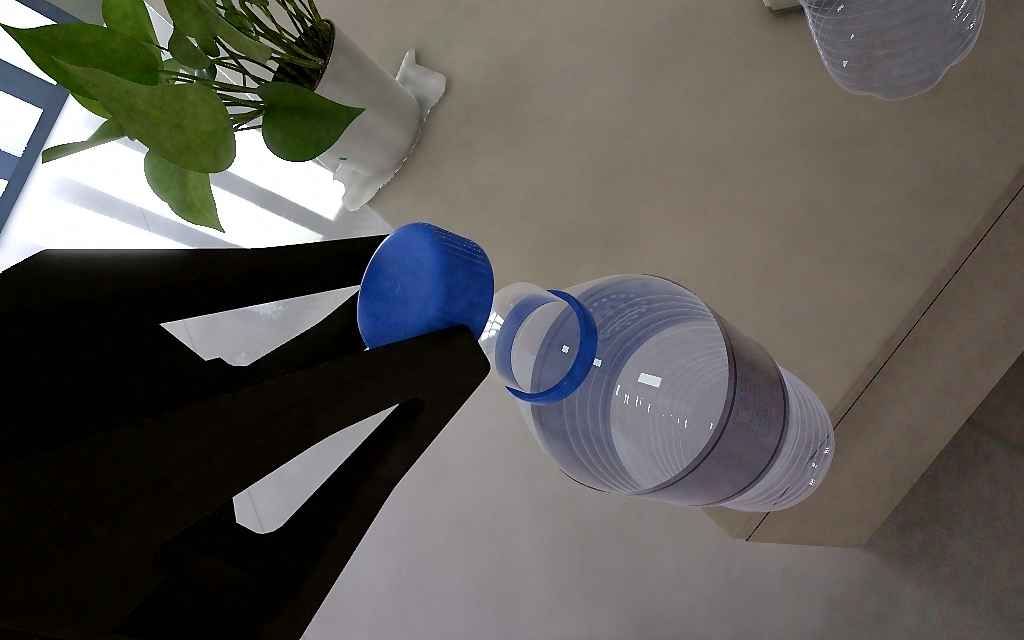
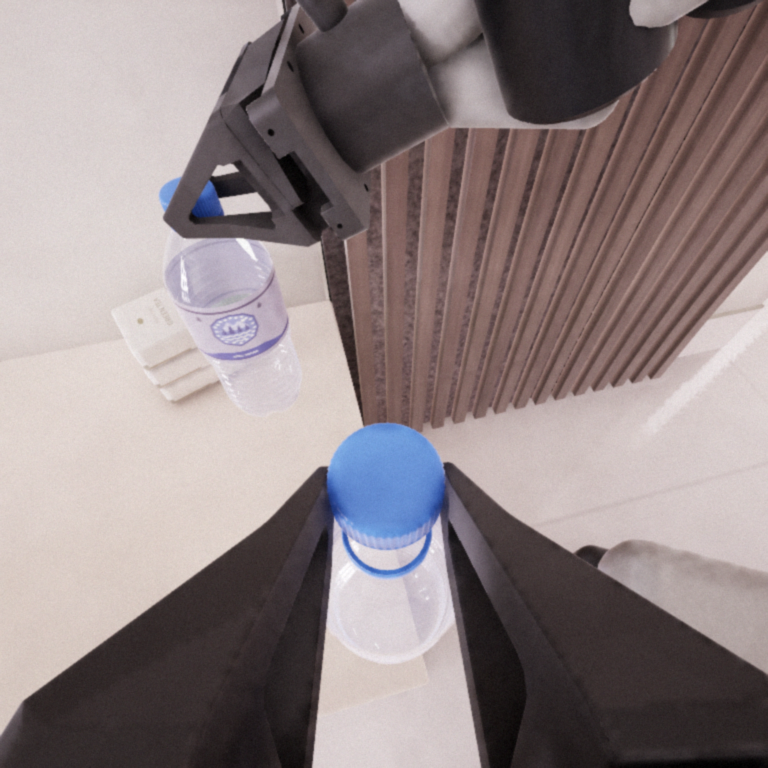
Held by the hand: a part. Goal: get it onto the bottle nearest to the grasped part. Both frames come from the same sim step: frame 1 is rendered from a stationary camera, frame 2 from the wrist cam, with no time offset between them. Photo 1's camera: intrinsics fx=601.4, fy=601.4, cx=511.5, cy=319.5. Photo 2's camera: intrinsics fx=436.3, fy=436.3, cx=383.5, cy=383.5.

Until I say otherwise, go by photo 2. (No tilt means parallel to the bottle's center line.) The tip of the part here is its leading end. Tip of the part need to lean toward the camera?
Yes
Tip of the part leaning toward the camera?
No
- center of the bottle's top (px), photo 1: (511, 332)
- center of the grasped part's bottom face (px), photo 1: (445, 304)
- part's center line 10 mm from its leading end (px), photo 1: (408, 291)
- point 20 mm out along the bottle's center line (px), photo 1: (453, 307)
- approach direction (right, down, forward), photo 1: [0.63, 0.29, 0.72]
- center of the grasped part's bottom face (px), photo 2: (386, 491)
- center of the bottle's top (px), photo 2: (386, 517)
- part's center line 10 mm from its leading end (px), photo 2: (385, 479)
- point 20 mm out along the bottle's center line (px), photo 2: (385, 494)
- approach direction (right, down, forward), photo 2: [0.01, 0.57, 0.82]
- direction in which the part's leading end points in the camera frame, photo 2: [0.01, 0.51, 0.86]
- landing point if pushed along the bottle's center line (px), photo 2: (387, 518)
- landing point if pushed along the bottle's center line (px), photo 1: (511, 332)
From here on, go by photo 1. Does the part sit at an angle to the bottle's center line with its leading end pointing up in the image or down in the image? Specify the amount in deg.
up, 3°
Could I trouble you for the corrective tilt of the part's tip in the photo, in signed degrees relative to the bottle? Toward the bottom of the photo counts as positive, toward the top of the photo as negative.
+3°
